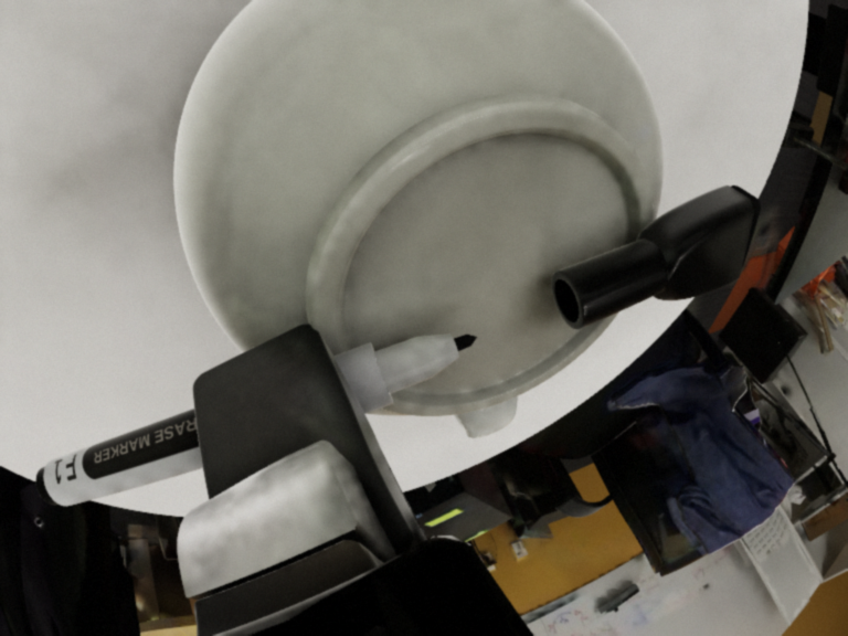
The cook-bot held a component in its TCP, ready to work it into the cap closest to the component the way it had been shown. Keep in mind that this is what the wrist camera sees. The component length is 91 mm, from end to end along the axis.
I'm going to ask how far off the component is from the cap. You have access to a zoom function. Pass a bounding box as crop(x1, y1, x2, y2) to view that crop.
crop(350, 160, 680, 490)
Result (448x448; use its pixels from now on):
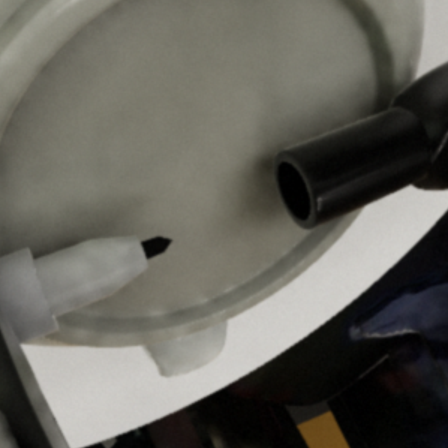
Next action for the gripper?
Shift the component 3 mm toward the viewer. Then slide it straight in.
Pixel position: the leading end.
[173, 239]
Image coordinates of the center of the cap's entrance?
[293, 190]
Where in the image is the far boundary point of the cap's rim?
[282, 195]
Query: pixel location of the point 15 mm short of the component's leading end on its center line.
[51, 285]
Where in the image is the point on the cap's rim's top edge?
[282, 161]
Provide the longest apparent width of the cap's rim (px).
62 px
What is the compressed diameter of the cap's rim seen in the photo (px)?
26 px
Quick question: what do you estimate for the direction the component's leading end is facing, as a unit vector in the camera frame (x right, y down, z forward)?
[0.93, -0.34, 0.11]
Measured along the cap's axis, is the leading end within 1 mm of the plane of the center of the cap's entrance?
no
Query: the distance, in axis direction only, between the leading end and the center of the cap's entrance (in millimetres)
15 mm
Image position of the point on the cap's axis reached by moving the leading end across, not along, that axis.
[176, 237]
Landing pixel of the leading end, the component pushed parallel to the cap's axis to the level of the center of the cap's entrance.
[286, 194]
